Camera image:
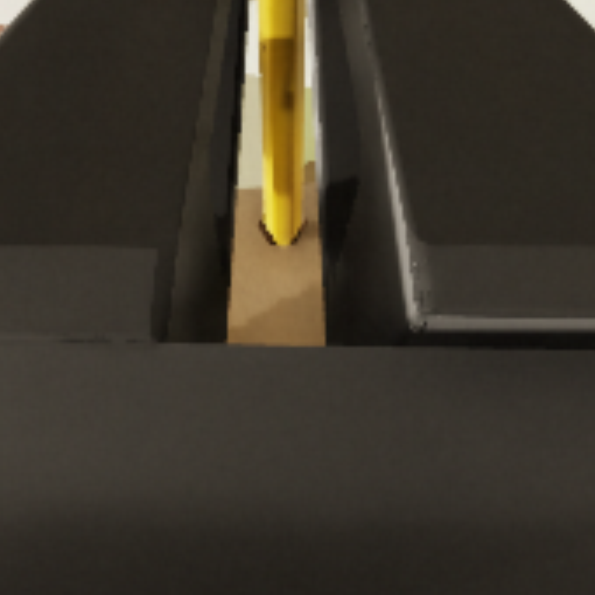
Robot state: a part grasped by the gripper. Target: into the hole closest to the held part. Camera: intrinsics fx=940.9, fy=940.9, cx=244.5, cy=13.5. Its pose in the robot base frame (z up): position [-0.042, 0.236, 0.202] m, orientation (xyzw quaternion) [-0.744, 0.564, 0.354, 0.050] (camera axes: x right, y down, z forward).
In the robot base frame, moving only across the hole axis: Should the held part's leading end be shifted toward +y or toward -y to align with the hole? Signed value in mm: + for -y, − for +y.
-2.8

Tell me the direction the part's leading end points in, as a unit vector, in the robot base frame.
[-0.93, 0.09, -0.36]

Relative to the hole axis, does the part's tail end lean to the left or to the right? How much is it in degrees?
6° right

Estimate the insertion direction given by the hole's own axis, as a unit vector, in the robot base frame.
[-0.91, 0.00, -0.42]

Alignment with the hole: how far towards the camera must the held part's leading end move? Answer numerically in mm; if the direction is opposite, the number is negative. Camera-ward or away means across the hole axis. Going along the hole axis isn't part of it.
-4.6

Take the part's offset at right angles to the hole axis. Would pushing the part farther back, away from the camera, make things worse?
No

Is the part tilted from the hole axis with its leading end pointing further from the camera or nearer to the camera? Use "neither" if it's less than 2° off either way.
neither
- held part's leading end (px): (283, 240)
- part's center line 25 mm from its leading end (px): (283, 180)
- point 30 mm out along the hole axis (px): (266, 149)
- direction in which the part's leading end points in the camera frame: [0.04, 0.66, 0.75]
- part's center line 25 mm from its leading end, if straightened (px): (269, 180)
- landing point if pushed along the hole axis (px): (284, 242)
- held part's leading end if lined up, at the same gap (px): (282, 221)
